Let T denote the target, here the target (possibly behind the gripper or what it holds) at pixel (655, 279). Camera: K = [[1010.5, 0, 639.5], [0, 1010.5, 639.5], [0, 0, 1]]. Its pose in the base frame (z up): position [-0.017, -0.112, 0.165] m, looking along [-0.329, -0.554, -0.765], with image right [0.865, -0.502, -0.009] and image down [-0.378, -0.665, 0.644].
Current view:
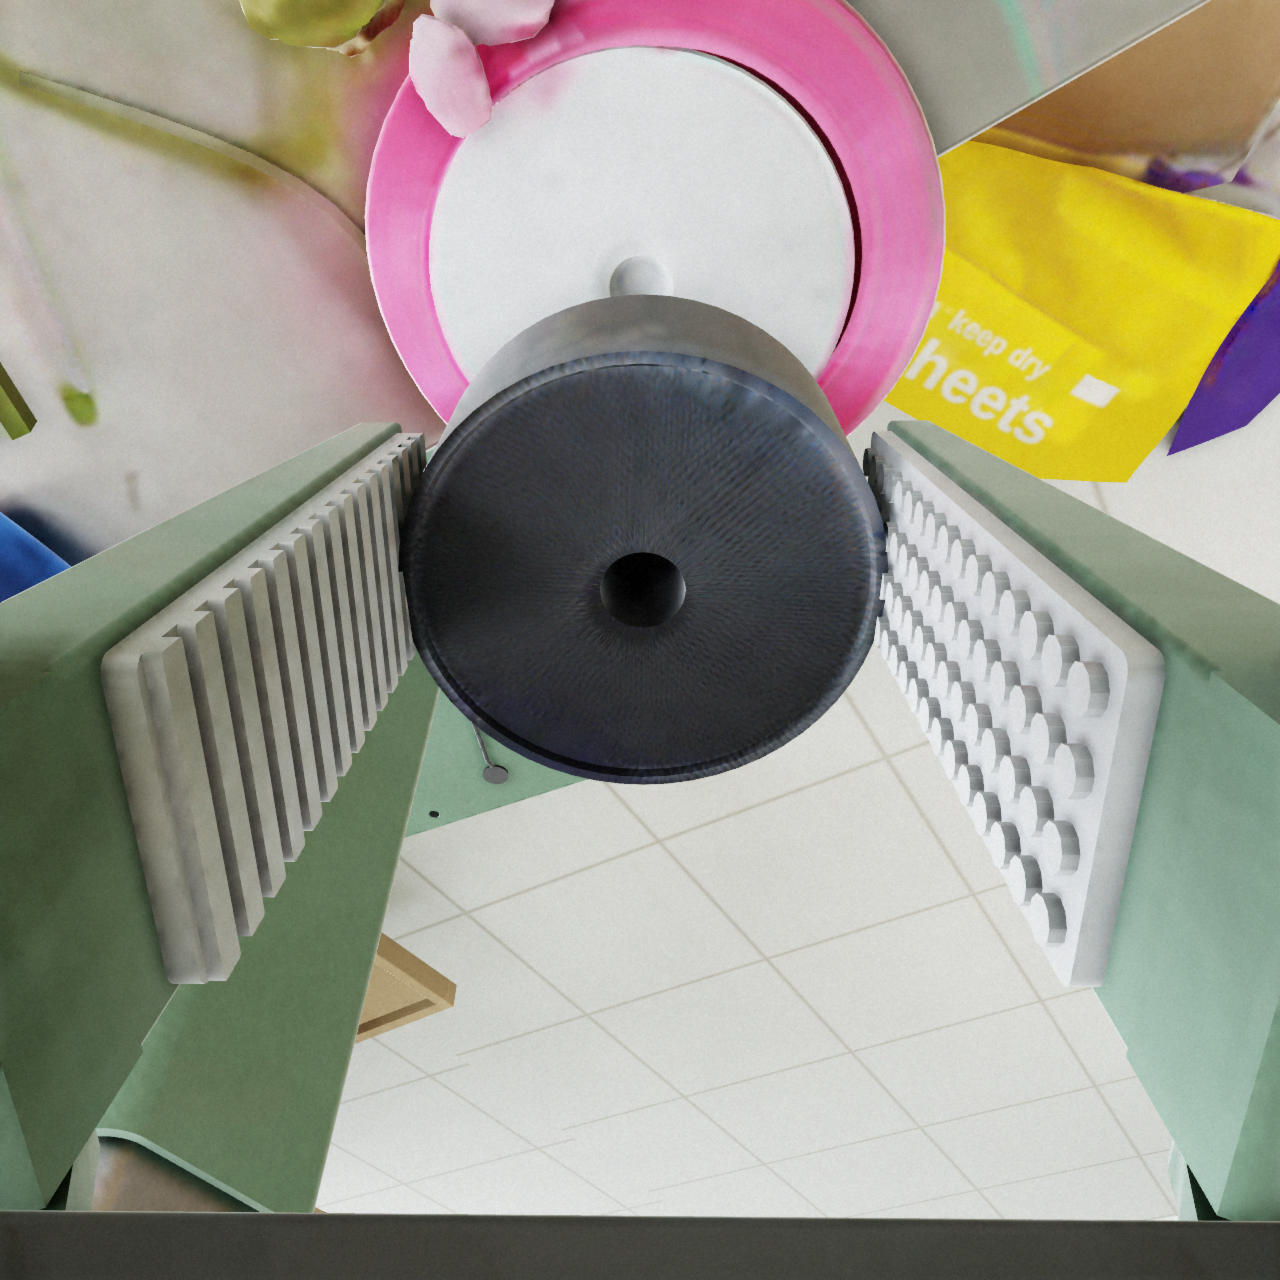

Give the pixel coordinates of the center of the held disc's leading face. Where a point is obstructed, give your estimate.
x=643, y=506
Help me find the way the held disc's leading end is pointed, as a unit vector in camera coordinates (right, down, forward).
[0.01, -0.52, 0.86]
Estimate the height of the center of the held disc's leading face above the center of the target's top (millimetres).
33.0 mm
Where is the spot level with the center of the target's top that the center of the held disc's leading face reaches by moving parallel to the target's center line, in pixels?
x=645, y=386
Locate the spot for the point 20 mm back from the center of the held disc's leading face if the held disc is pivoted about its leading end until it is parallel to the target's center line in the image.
x=642, y=605
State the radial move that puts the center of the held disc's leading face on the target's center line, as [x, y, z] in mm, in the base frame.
[9.1, 13.1, 0.0]
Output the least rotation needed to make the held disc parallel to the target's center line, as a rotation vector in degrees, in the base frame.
[8, -5, 0]
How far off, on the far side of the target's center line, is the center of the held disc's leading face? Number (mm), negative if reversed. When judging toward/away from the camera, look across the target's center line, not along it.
15.9
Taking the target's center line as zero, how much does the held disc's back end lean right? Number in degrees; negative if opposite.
0
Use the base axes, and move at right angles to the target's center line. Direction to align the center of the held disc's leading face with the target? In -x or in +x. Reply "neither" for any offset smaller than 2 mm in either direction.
+x
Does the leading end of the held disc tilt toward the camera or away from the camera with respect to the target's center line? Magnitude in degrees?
away, 9°
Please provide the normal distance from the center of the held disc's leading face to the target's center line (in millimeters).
16.0 mm
